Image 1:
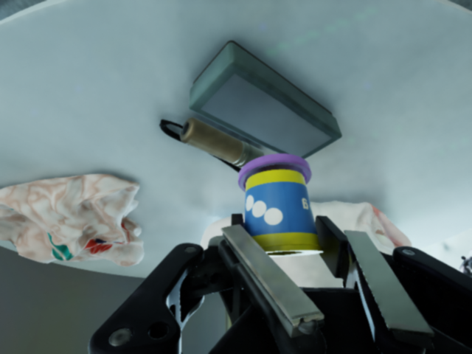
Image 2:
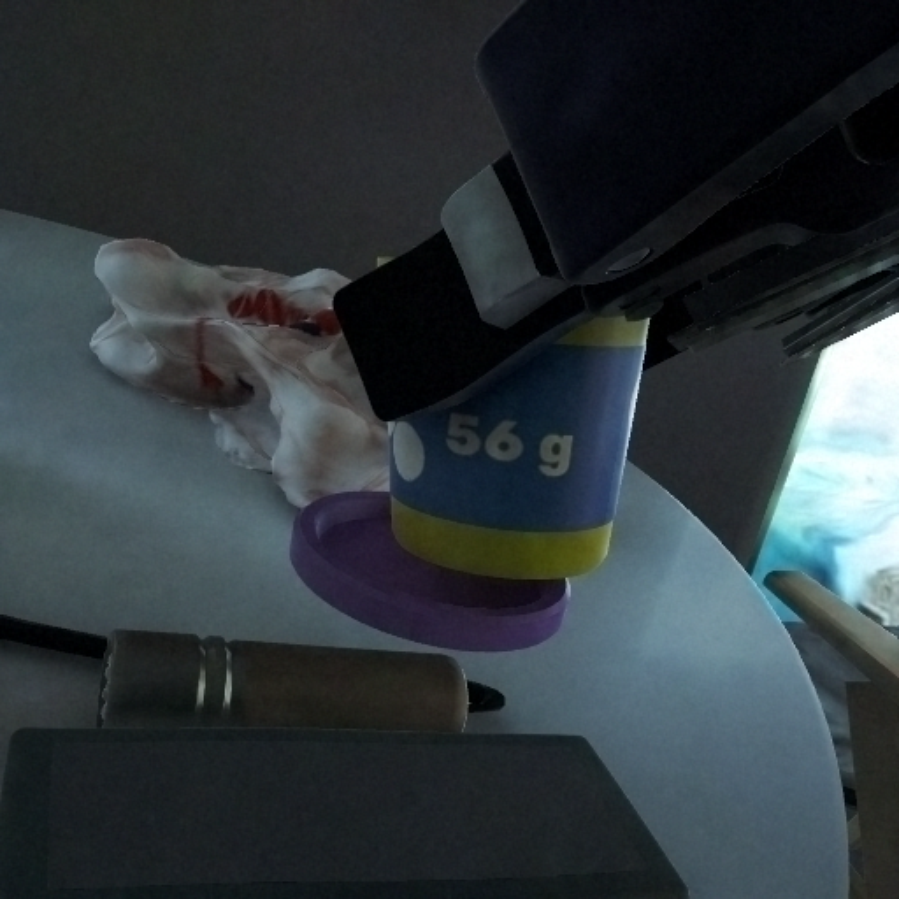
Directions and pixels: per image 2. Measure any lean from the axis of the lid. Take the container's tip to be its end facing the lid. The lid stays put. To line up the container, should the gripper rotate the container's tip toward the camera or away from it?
Rotate the tip 4° away from the camera.

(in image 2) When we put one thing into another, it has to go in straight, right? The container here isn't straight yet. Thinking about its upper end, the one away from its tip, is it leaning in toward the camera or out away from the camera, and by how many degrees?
Out away from the camera, 4 degrees.

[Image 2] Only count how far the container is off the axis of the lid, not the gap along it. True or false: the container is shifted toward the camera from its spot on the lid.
True

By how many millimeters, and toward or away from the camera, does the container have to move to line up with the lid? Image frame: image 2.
2.8 mm away from the camera.

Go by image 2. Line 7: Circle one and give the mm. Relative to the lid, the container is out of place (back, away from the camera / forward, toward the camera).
Forward, toward the camera, 2.8 mm

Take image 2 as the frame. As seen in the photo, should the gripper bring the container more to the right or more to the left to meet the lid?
It should bring it more to the left.

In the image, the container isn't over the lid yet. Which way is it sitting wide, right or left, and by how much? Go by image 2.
Right, 10.4 mm

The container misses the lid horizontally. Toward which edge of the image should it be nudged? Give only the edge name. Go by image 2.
left

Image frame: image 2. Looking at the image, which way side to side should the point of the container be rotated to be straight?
Left
